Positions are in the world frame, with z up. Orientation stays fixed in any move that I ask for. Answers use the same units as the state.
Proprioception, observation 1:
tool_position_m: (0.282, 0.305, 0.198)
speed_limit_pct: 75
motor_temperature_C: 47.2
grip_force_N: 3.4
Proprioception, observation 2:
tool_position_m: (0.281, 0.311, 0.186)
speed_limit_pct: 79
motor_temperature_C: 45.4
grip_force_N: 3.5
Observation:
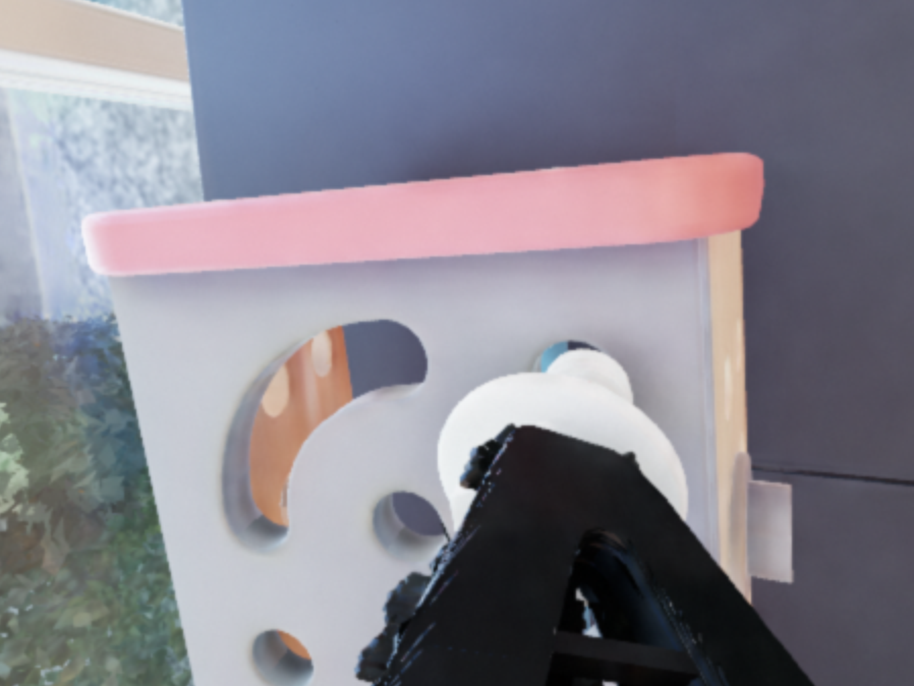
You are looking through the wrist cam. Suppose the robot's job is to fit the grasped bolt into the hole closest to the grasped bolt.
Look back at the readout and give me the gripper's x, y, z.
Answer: (0.281, 0.311, 0.186)

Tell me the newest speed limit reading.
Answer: 79%

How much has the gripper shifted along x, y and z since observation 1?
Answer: (-0.001, 0.006, -0.012)
